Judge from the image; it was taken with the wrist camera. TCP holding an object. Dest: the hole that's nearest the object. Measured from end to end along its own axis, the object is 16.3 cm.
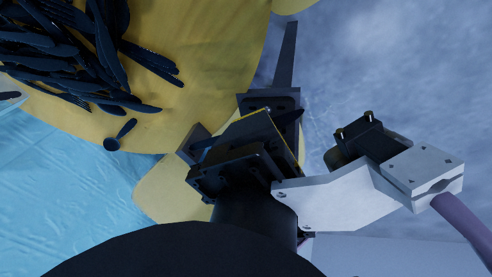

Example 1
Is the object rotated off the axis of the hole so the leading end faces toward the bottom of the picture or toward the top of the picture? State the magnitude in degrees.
up, 4.5°
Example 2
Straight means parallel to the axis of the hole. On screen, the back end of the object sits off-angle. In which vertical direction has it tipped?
Down
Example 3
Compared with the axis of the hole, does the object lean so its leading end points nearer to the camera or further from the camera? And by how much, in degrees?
nearer, 2.4°
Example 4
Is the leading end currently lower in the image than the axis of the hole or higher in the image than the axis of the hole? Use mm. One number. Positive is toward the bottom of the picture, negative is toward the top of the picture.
-8
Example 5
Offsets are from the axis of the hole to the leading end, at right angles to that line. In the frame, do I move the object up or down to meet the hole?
down
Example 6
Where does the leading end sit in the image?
(189, 148)
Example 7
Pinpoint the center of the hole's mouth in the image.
(191, 154)
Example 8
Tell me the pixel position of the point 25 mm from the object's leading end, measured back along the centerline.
(202, 144)
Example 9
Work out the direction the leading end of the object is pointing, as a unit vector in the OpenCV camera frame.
[-0.84, 0.23, 0.50]
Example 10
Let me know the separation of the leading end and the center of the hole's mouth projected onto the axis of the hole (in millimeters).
0 mm
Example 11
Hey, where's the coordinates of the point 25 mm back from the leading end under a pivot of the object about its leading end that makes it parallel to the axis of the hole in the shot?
(201, 143)
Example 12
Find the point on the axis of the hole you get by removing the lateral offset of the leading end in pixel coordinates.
(191, 154)
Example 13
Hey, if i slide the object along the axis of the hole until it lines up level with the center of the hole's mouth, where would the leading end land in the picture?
(189, 148)
